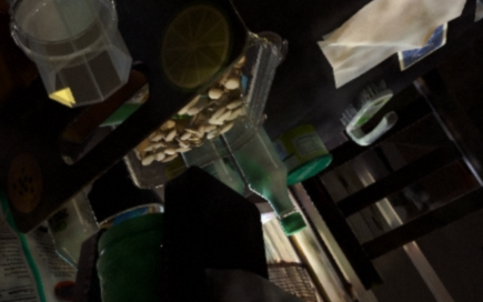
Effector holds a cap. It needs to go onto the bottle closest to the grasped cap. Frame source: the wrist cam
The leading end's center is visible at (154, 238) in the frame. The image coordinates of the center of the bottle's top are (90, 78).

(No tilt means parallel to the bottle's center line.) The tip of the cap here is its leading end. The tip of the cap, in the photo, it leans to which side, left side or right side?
right
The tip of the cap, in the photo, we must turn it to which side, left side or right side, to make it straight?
left
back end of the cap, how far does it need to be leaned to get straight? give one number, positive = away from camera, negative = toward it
+11°
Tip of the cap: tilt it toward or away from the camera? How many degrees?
Toward, 11°
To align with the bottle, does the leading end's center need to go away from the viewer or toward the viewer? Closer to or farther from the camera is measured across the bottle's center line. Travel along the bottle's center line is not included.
toward
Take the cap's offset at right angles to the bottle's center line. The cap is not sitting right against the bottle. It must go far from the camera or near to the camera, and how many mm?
Near to the camera, by 7.9 mm.
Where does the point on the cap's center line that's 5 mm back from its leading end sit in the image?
(158, 259)
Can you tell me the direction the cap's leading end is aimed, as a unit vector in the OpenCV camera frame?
[-0.15, -0.87, 0.47]
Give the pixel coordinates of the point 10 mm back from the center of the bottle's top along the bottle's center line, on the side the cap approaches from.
(106, 113)
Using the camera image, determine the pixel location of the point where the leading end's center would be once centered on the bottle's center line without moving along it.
(156, 227)
